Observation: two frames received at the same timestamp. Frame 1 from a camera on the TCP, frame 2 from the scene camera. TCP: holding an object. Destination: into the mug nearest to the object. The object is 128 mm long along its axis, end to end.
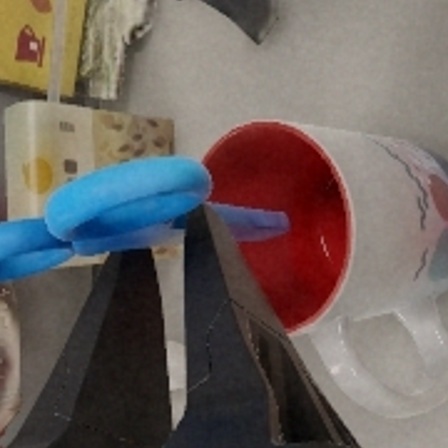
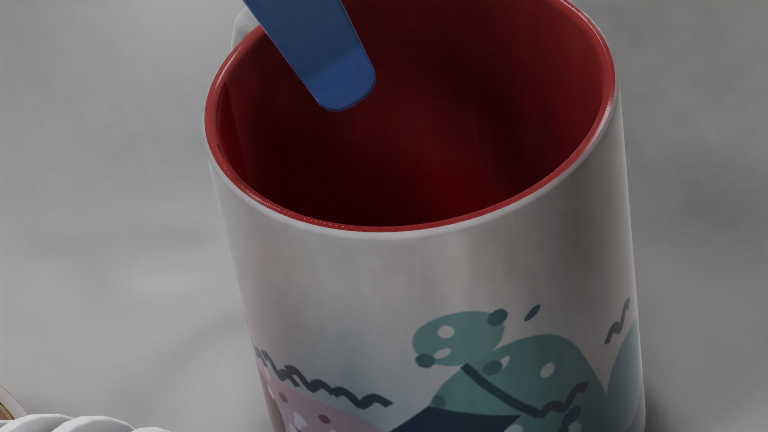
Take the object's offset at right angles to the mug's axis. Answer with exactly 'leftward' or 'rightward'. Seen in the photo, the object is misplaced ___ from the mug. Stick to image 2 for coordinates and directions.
leftward

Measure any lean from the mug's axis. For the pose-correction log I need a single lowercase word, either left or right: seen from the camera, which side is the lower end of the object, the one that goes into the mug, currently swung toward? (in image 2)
right

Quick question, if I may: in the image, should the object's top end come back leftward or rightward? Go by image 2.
It should come back 17° rightward.
